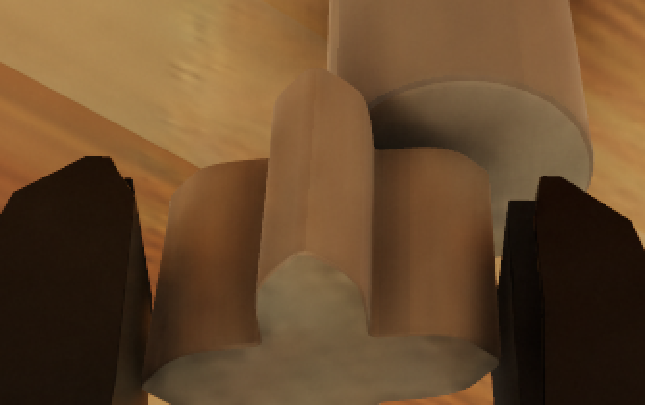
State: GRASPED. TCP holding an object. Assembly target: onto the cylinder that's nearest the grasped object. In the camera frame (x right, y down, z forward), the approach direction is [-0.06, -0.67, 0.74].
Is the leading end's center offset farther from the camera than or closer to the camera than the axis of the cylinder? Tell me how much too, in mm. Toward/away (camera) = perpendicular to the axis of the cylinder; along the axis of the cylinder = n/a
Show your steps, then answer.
Leading end at (330, 185), cylinder at (460, 178)
Gap along the axis ≈ 2.2 mm
Pushed straight on, it lands at (330, 171)
Its miss has a component of 10.8 px closer to the camera
Scale that way ≈ 6.6 px/mm
Offset = 10.8 / 6.6 = 1.6 mm
So: Closer, 1.6 mm

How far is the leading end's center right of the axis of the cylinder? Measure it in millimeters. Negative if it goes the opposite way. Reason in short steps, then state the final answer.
Leading end at (330, 185), cylinder at (460, 178)
Gap along the axis ≈ 2.2 mm
Pushed straight on, it lands at (330, 171)
Its miss has a component of 130.1 px left
Scale that way ≈ 9.41 px/mm
Offset = 130.1 / 9.41 = 13.8 mm
So: -13.8

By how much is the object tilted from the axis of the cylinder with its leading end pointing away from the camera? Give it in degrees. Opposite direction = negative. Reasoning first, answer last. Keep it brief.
If it were straight, the object would be seen about 46° from end-on
It's seen about 46° from end-on
Its tail end leans 46 - 46 = 0°
So: 0

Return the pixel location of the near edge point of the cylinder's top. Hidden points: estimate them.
(462, 76)

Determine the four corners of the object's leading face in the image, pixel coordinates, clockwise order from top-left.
(164, 198), (313, 59), (496, 173), (343, 294)

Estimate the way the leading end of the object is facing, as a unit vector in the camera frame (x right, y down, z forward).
[-0.04, -0.67, 0.75]
